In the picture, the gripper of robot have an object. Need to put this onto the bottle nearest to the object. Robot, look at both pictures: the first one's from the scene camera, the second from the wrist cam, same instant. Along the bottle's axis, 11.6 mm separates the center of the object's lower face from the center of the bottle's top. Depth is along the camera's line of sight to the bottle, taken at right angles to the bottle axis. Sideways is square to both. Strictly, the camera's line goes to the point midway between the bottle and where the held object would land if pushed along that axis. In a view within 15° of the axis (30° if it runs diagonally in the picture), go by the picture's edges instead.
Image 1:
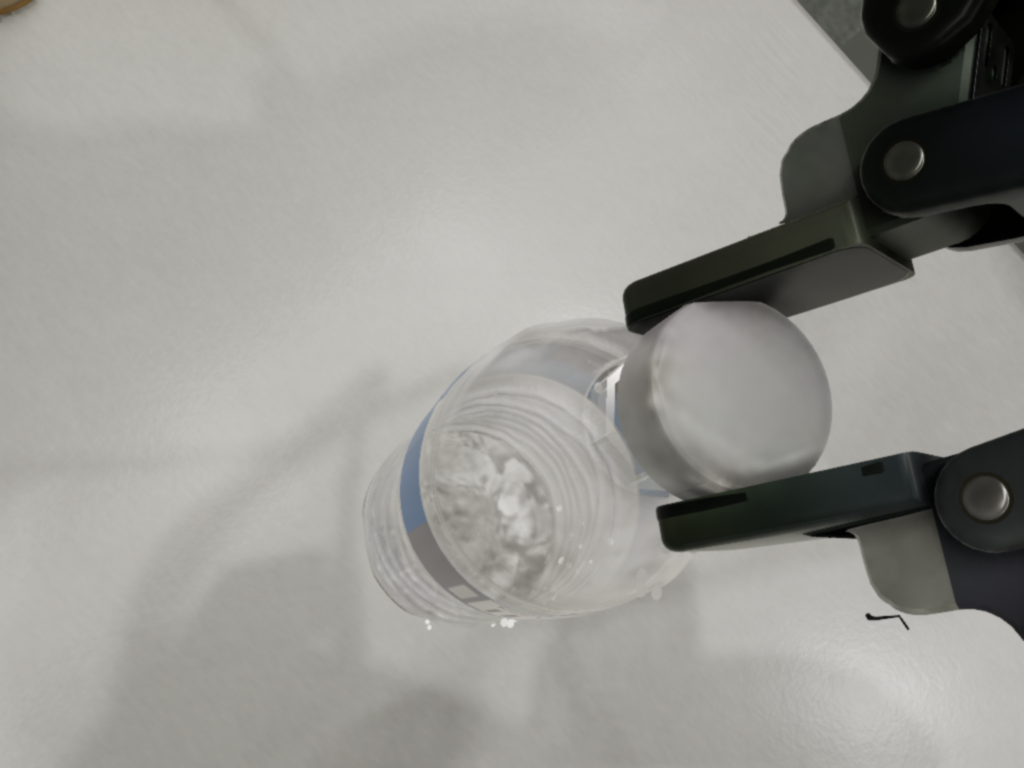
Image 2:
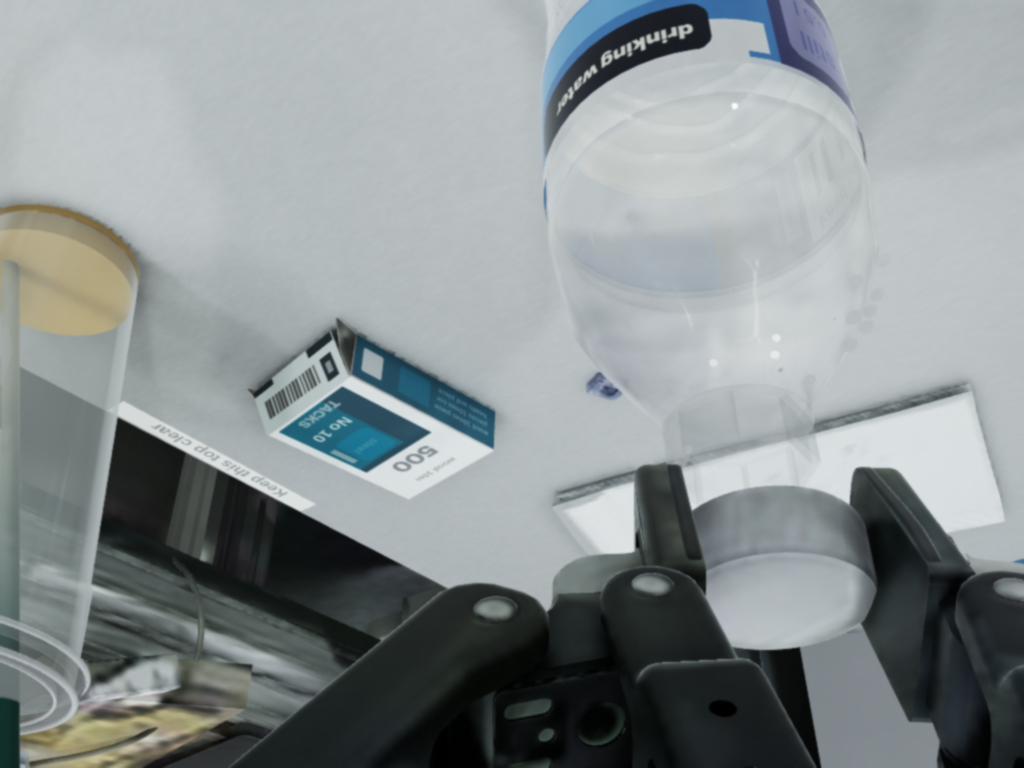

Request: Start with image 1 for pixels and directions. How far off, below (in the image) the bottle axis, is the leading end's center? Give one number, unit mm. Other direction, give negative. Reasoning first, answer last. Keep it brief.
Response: Leading end at [703, 411], bottle at [672, 414]
Gap along the axis ≈ 11.6 mm
Pushed straight on, it lands at [673, 426]
Its miss has a component of 11.8 px toward the bottom of the picture
Scale that way ≈ 6.19 px/mm
Offset = 11.8 / 6.19 = 1.9 mm
=> 1.9

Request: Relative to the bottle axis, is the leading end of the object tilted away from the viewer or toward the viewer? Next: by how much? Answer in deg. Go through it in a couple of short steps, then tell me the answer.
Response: If it were straight, the object would be seen about 28° from end-on
It's seen about 33° from end-on
Its tail end leans 33 - 28 = 5° away from the viewer, so its leading end points toward the viewer
=> toward, 5 deg

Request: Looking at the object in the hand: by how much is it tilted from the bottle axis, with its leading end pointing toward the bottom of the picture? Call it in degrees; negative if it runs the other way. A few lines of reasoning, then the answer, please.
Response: Leading end at [703, 411]
10 mm back along its center line: [738, 394]
If it were straight, that would be at [733, 396]
The difference has a component of 0.0 px toward the bottom of the picture
At about 7.1 px/mm, that's 0.0 / 7.1 = 0.0 mm
Its tail end leans asin(0.0 / 10) = 0° that way
=> 0

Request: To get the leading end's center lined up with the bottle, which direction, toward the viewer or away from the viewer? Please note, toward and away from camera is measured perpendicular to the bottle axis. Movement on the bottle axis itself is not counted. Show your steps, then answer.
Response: Image 1: leading end at [703, 411], bottle at [672, 414]
Image 2: leading end at [766, 537], bottle at [743, 473]
Let g be the gap along the axis, d the offset away from image 1's camera, and s the offset downward in image 1
s ≈ 1.9 mm
In image 1 it looks 4.3 mm out along the axis: 0.44 g + 0.9 d - 0.01 s = 4.3
In image 2 it looks 10.3 mm out along the axis: 0.86 g - 0.5 d - 0.08 s = 10.3
Solving: g = 11.6 mm, d = -0.9 mm
=> away
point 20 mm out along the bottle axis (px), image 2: [760, 587]
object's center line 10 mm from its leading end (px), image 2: [774, 594]
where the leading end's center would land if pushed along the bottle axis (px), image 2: [756, 473]

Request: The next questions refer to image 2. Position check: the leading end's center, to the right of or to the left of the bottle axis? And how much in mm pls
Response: right, 2.0 mm
